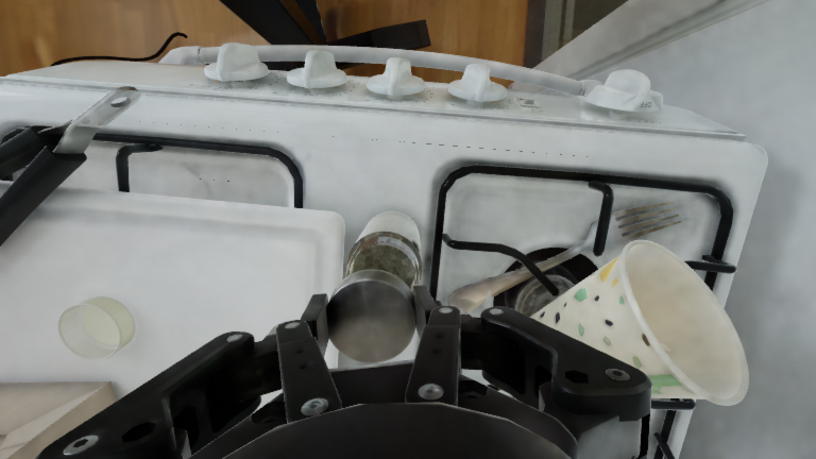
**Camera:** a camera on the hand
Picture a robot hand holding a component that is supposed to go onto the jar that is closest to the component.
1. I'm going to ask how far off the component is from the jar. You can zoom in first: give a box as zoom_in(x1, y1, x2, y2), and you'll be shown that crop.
zoom_in(250, 219, 490, 459)
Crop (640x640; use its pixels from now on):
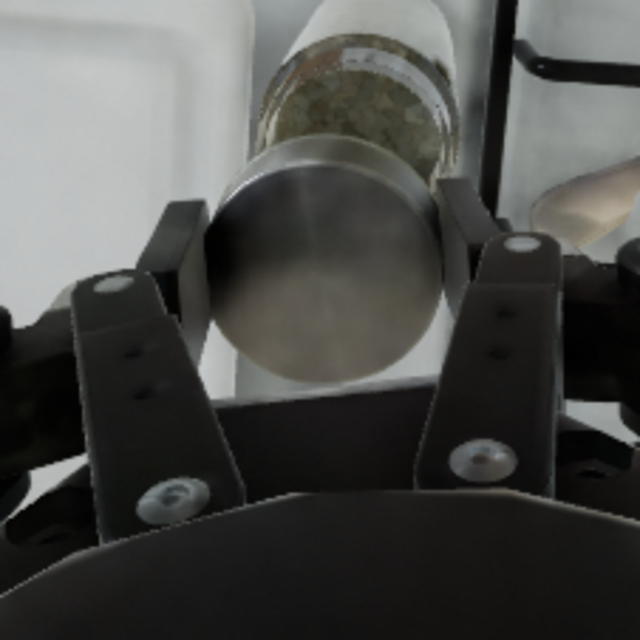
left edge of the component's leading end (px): [215, 217]
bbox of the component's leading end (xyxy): [214, 132, 445, 348]
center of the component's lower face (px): [329, 243]
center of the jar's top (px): [353, 156]
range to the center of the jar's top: 17.6 cm
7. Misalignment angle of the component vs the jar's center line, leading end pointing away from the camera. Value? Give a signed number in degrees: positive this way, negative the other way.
0.5
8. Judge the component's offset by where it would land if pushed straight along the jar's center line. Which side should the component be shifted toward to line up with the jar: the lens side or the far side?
the lens side
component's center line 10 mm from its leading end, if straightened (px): [323, 267]
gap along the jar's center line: 0.0038 m
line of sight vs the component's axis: 26.2 degrees
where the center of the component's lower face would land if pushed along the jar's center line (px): [331, 234]
